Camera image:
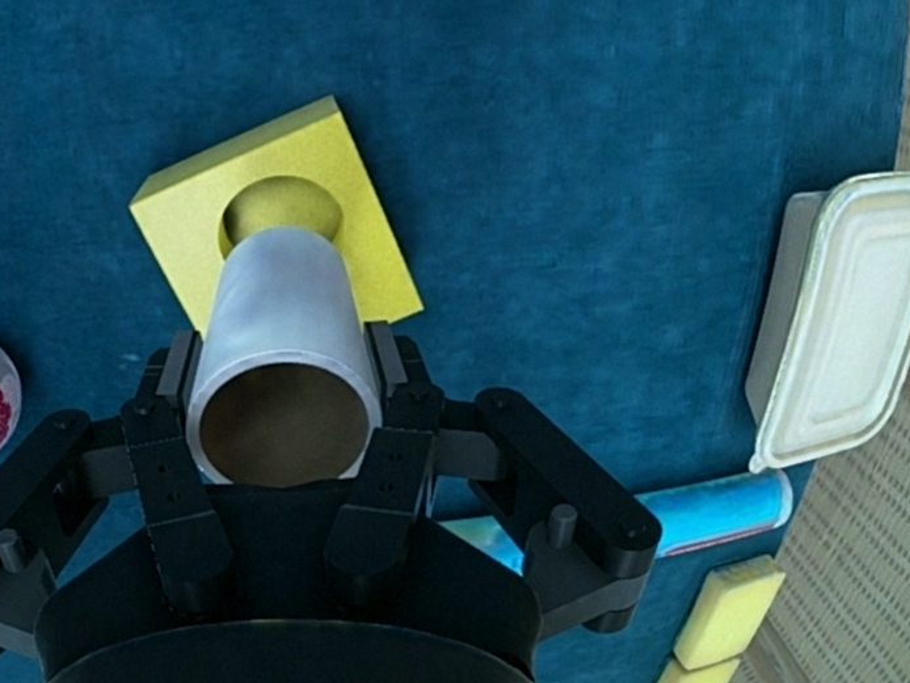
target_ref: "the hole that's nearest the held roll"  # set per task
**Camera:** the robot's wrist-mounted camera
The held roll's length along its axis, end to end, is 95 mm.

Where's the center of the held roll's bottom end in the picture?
(283, 285)
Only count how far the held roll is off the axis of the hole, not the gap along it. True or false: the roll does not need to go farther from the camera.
True
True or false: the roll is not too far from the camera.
False
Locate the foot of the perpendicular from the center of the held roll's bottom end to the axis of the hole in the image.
(282, 264)
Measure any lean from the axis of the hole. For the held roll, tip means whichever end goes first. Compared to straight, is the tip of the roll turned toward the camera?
No
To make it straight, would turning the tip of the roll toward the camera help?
Yes
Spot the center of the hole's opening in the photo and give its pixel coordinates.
(282, 235)
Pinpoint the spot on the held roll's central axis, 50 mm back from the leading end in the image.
(283, 348)
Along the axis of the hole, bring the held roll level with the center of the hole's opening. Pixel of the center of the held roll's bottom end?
(283, 255)
